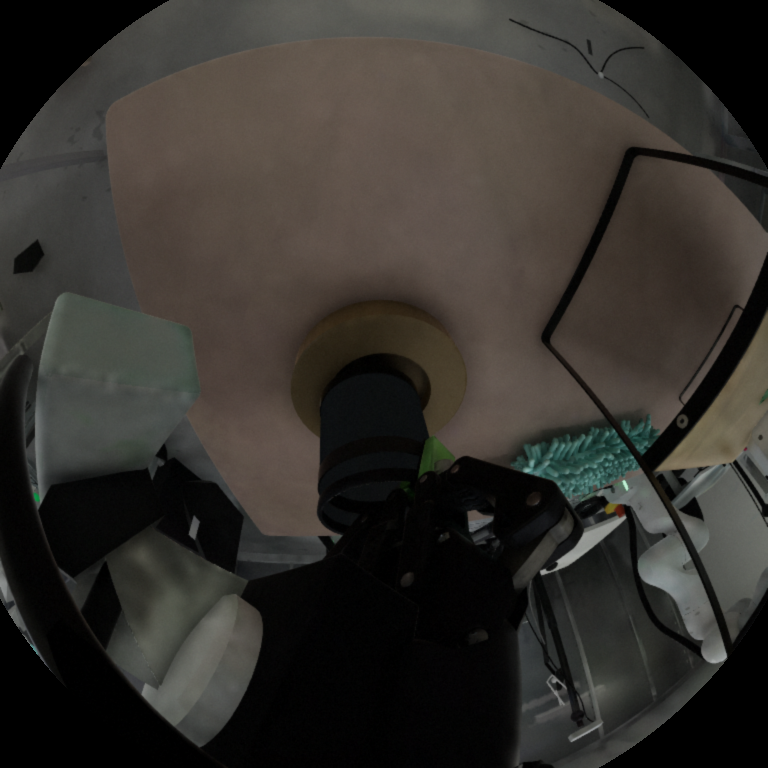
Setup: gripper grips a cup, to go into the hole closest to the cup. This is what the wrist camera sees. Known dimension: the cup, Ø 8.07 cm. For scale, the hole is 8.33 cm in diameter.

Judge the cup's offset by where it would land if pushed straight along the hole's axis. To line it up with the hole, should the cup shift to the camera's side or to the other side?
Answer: the camera's side
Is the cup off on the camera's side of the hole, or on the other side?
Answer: the other side
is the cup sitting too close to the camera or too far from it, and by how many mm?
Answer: too far from the camera, 3.4 mm
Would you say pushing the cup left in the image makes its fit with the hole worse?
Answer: Yes
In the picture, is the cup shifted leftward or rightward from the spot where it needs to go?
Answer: It's shifted leftward.
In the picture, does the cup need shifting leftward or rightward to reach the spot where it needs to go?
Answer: It needs shifting rightward.
